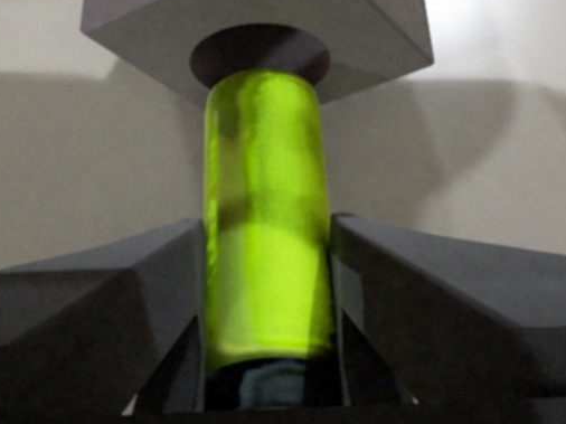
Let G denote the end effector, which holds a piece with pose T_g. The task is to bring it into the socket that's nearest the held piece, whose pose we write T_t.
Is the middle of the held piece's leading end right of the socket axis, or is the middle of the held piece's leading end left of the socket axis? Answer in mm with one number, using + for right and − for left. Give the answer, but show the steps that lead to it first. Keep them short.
Leading end at (262, 99), socket at (260, 64)
Gap along the axis ≈ 4.7 mm
Pushed straight in, it lands at (261, 73)
Its miss has a component of 1.5 px right
Scale that way ≈ 6.47 px/mm
Offset = 1.5 / 6.47 = 0.2 mm
Final answer: 0.2
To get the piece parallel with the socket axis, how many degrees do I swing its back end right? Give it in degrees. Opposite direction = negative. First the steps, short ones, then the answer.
Leading end at (262, 99)
30 mm back along its center line: (268, 283)
If it were straight, that would be at (266, 292)
The difference has a component of 2.3 px right
At about 7.55 px/mm, that's 2.3 / 7.55 = 0.3 mm
Its back end leans asin(0.3 / 30) = 1° that way, so its leading end points left
Final answer: -1
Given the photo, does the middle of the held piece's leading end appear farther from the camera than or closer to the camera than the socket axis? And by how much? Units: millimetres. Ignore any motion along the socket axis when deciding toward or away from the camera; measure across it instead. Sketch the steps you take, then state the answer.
Leading end at (262, 99), socket at (260, 64)
Gap along the axis ≈ 4.7 mm
Pushed straight in, it lands at (261, 73)
Its miss has a component of 9.1 px farther from the camera
Scale that way ≈ 3.47 px/mm
Offset = 9.1 / 3.47 = 2.6 mm
Final answer: Farther, 2.6 mm
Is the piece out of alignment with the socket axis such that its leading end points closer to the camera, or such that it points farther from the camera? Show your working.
If it were straight, the piece would be seen about 60° from end-on
It's seen about 53° from end-on
Its back end leans 60 - 53 = 7° closer to the camera, so its leading end points farther from the camera
Final answer: Farther
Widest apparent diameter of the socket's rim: 142 px
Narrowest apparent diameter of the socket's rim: 76 px
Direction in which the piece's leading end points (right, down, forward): [-0.03, -0.77, 0.63]
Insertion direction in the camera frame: [-0.02, -0.84, 0.55]
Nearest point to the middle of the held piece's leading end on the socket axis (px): (260, 90)
